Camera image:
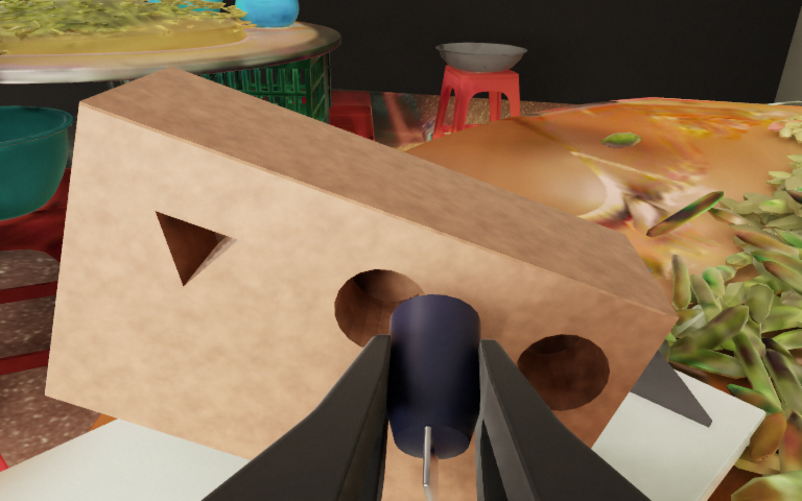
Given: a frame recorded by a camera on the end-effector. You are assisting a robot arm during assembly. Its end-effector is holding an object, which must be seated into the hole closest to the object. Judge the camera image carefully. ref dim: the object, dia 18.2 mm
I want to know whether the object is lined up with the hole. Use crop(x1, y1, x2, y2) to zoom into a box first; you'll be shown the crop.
crop(280, 171, 610, 501)
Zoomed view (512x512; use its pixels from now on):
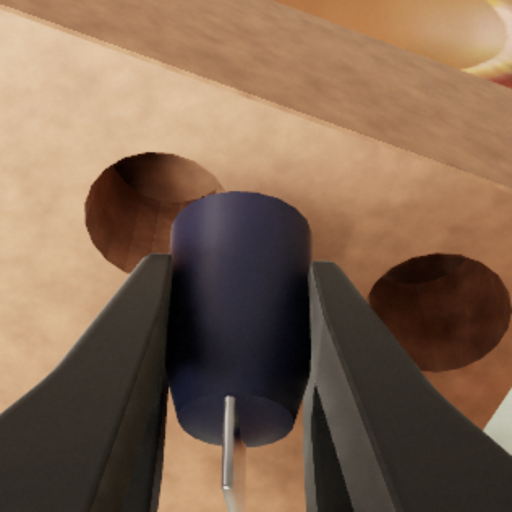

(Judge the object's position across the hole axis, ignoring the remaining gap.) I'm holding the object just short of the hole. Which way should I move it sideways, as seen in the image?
Left.

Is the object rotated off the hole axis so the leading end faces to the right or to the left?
left

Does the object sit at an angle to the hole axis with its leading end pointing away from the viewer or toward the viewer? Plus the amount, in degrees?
20.0° toward

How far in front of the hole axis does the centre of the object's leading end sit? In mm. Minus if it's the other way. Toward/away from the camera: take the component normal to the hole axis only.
1.1

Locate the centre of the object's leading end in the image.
[240, 236]

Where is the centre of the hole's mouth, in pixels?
[158, 218]

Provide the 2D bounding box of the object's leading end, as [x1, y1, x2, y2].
[171, 191, 311, 277]

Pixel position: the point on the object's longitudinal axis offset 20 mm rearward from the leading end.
[237, 374]

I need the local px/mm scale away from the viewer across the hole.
6.3

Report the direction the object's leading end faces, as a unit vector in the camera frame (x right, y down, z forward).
[0.06, -0.72, 0.70]

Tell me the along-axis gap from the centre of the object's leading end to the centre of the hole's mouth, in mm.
3.8

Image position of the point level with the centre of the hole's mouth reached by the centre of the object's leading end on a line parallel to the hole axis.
[241, 221]

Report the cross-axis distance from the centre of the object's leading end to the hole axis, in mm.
11.2
